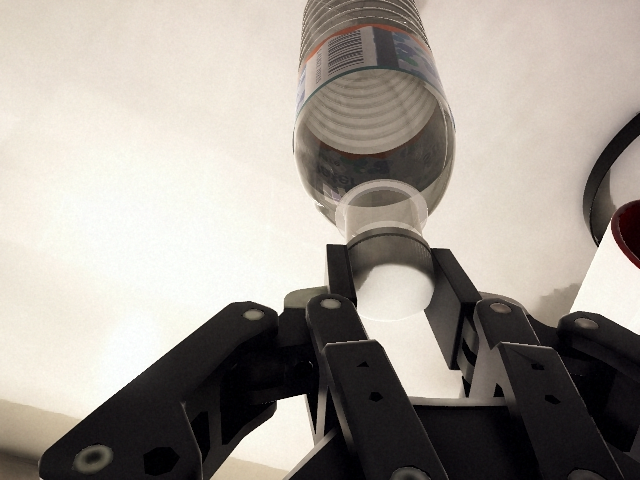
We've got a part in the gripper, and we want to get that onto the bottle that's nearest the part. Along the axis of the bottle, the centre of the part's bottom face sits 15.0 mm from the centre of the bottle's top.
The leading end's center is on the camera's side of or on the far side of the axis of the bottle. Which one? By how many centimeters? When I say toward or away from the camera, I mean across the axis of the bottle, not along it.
Far side, 0.49 cm
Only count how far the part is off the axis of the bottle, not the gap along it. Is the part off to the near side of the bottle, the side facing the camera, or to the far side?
far
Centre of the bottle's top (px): [381, 218]
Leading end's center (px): [385, 260]
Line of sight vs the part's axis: 46°
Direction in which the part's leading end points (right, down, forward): [0.02, -0.69, 0.72]
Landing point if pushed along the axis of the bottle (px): [382, 229]
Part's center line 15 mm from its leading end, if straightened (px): [389, 295]
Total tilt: 0°
